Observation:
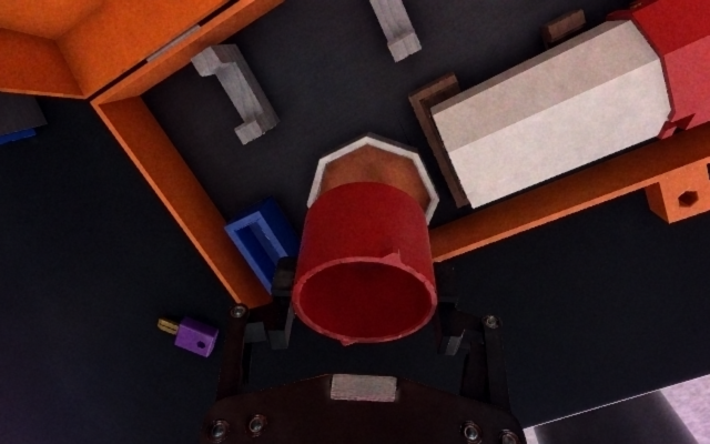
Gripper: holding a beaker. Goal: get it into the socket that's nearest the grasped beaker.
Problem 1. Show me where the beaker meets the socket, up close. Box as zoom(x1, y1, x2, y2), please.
zoom(220, 80, 520, 380)
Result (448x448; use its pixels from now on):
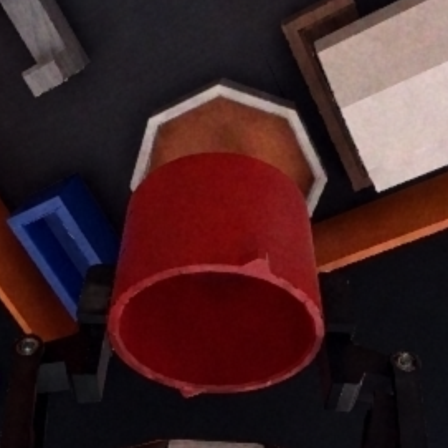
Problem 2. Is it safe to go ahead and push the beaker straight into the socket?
No. Tilt the beaker's rear end 8 degrees left and 17 degrees toward the camera, pivoting on its leading end. Then slide it straight in.
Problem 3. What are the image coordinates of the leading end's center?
(217,223)
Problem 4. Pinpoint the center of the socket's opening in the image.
(226,184)
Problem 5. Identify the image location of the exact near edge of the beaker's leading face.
(237,152)
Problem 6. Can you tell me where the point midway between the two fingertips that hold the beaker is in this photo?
(215,298)
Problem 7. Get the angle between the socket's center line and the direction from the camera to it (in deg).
23 degrees
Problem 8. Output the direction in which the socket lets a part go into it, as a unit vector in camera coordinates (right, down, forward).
[0.12, -0.43, 0.90]
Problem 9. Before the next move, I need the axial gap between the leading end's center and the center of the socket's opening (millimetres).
32.7 mm
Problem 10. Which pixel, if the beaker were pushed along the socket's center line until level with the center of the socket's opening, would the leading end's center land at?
(226,182)
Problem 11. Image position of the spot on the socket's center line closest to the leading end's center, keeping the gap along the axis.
(217,224)
